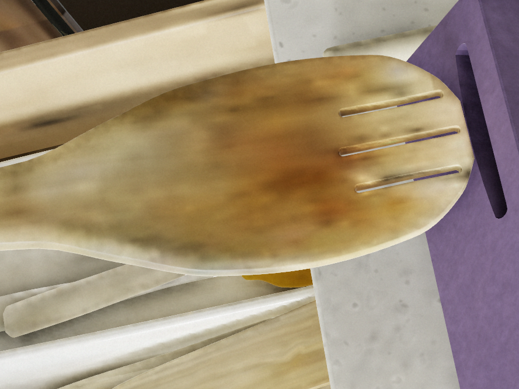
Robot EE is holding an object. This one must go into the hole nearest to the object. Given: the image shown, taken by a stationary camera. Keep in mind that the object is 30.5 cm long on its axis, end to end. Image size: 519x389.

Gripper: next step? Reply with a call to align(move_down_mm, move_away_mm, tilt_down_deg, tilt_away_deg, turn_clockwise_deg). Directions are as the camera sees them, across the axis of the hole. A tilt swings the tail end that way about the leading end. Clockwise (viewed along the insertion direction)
align(0.1, 0.2, -10, -19, 0)
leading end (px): (467, 130)
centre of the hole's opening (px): (478, 130)
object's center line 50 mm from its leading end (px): (267, 164)
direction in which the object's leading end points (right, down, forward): [0.99, -0.17, 0.01]
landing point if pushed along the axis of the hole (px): (478, 130)
